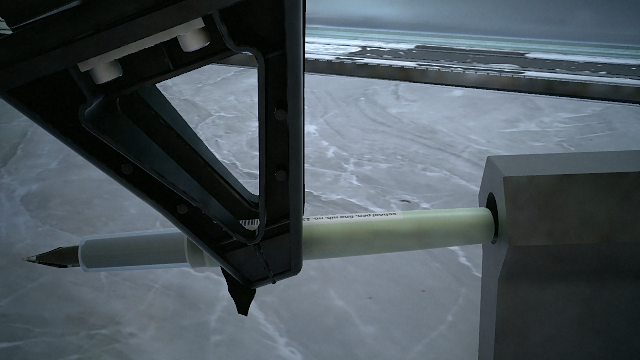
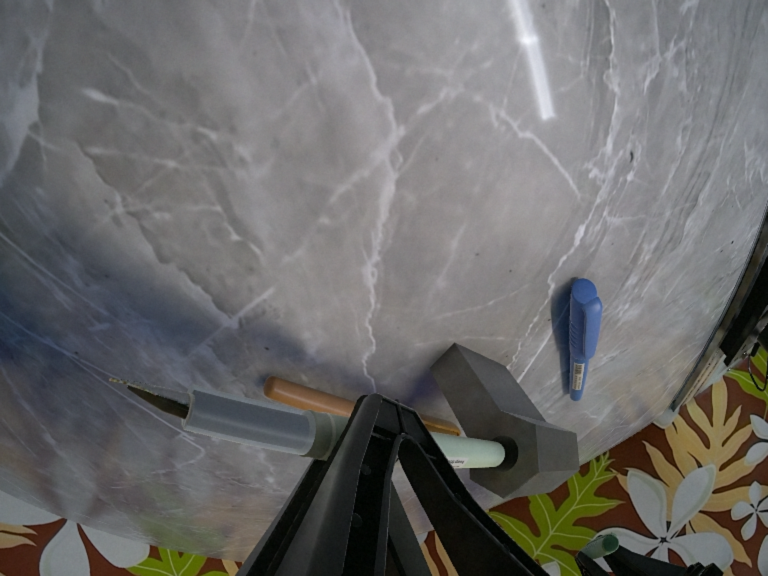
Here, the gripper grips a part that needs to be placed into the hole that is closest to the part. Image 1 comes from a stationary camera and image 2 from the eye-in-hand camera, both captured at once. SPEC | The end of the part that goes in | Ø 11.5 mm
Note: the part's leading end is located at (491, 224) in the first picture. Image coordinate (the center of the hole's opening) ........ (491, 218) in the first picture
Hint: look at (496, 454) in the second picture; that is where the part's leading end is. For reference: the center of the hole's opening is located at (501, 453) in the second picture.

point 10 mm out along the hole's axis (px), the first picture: (455, 219)
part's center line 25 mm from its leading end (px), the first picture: (399, 231)
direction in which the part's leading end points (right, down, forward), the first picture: [1.00, -0.07, 0.01]
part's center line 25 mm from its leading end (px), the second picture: (455, 452)
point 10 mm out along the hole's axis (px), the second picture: (488, 452)
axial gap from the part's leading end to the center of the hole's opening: 0.5 mm
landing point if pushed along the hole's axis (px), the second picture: (496, 454)
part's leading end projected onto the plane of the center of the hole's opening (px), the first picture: (493, 224)
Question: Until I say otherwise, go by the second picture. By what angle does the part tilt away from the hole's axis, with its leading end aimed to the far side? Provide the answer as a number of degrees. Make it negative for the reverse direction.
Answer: -3
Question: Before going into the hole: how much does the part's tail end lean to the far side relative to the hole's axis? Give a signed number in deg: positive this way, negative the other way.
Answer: 3
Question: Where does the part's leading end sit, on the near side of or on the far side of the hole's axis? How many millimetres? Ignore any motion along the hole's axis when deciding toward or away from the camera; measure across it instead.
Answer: 2.1 mm to the far side
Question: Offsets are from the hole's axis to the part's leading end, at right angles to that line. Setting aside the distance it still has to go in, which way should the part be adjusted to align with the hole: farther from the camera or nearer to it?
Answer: Nearer
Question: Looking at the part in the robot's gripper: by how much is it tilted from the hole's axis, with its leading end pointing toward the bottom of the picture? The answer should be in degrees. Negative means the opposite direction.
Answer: -1
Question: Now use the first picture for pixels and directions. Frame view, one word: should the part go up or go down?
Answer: up
